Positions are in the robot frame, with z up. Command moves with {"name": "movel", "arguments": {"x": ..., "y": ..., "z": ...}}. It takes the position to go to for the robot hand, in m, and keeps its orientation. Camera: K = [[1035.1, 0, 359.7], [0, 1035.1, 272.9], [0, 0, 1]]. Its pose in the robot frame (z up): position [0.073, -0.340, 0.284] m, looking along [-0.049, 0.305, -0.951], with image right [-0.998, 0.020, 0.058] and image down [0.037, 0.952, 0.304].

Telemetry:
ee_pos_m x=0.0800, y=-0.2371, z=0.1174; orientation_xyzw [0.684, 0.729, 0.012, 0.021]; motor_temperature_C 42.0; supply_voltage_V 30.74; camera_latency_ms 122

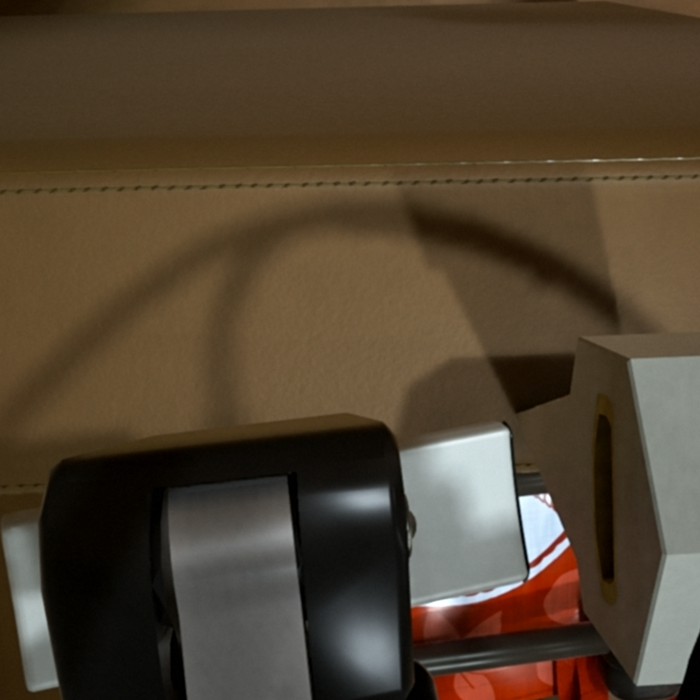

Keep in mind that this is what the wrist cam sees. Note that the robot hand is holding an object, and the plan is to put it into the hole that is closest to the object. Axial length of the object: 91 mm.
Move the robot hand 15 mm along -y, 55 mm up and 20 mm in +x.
{"name": "movel", "arguments": {"x": 0.1000, "y": -0.2521, "z": 0.1724}}

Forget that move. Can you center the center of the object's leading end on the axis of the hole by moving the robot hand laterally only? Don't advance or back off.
{"name": "movel", "arguments": {"x": 0.0800, "y": -0.2258, "z": 0.0993}}
